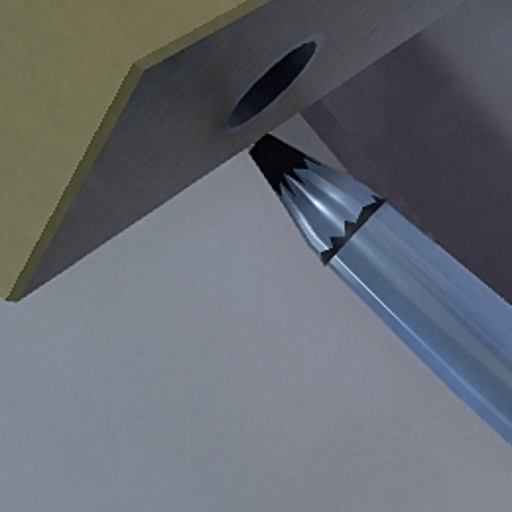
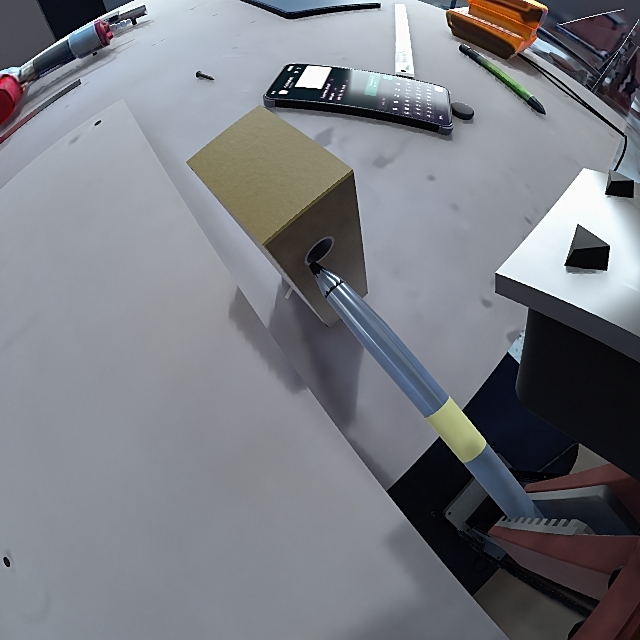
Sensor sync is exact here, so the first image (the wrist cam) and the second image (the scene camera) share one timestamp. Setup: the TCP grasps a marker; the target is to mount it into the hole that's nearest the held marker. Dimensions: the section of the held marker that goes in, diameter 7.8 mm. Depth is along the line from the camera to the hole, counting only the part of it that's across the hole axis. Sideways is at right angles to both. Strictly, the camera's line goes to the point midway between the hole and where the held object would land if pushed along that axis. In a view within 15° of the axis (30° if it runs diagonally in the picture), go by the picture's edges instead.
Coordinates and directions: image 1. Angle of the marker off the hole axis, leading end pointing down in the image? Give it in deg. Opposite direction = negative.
2

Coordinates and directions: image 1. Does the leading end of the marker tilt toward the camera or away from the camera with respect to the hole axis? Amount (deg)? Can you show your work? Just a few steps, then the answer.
If it were straight, the marker would be seen about 79° from end-on
It's seen about 83° from end-on
Its tail end leans 83 - 79 = 4° away from the camera, so its leading end points toward the camera
Answer: 4° toward

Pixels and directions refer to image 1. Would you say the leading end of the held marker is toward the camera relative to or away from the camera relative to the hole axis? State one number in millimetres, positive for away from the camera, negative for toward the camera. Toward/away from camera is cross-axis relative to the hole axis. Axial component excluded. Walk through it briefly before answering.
Image 1: leading end at (258, 142), hole at (272, 84)
Image 2: leading end at (311, 264), hole at (319, 251)
Let g be the gap along the axis, d the offset away from image 1's camera, and s the offset downward in image 1
s ≈ 4.0 mm
In image 1 it looks 2.4 mm out along the axis: 0.98 g + 0.21 d = 2.4
In image 2 it looks -4.1 mm across the axis (right is positive): -0.83 d - 0.56 s = -4.1
Solving: g = 2.0 mm, d = 2.2 mm
Answer: 2.2

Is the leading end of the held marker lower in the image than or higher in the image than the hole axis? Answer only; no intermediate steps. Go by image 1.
Lower
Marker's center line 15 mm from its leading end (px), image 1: (399, 272)
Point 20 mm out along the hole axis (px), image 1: (456, 268)
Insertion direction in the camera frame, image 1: [-0.70, -0.71, -0.05]
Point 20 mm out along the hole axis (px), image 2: (368, 300)
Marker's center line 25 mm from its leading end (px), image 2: (372, 331)
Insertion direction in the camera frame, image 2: [-0.65, -0.72, 0.26]
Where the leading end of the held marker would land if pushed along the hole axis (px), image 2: (307, 259)
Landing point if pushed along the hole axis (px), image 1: (240, 124)

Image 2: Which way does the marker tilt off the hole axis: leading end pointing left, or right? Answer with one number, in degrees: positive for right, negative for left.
2
